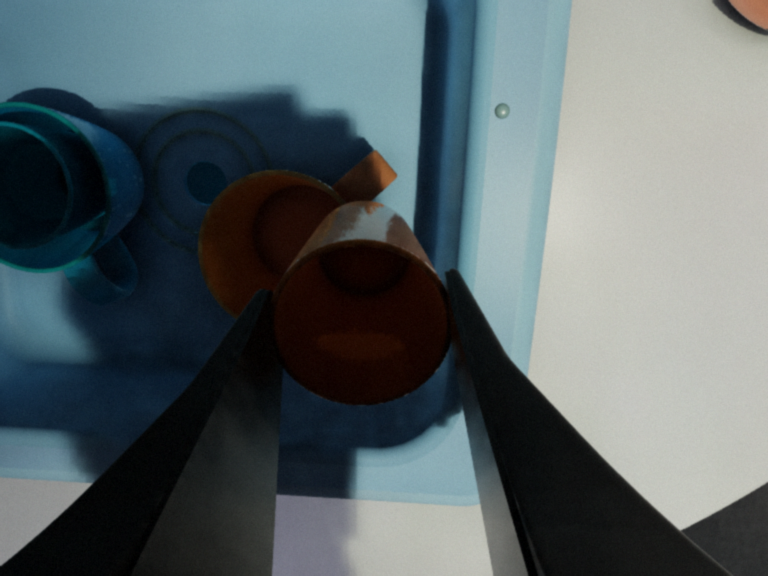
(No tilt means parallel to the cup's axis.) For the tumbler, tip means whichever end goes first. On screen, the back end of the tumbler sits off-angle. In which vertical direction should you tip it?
Up
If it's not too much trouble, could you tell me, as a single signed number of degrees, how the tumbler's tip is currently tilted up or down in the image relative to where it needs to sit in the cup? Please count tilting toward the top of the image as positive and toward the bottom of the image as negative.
+8°
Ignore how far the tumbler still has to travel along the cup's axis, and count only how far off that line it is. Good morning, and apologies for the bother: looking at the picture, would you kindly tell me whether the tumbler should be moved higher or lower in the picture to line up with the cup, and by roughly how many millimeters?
Lower, by 7.5 mm
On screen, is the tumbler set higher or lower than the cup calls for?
higher
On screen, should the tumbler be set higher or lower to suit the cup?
lower
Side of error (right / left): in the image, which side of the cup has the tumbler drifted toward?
Right
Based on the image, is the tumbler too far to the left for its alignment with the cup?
No
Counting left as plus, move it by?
30.9 mm
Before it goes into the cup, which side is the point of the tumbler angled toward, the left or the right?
It's angled toward the left.
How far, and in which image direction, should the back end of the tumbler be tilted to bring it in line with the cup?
4° to the left
